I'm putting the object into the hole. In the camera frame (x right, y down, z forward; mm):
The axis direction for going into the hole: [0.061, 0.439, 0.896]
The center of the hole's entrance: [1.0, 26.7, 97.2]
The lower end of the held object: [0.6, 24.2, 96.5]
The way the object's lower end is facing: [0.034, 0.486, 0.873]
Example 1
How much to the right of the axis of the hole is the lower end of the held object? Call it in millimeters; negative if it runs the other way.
-0.4
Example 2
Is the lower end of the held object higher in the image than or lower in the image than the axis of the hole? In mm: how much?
1.9 mm higher
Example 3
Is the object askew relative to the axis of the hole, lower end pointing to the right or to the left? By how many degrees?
2° left
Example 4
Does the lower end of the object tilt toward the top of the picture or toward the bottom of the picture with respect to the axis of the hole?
down
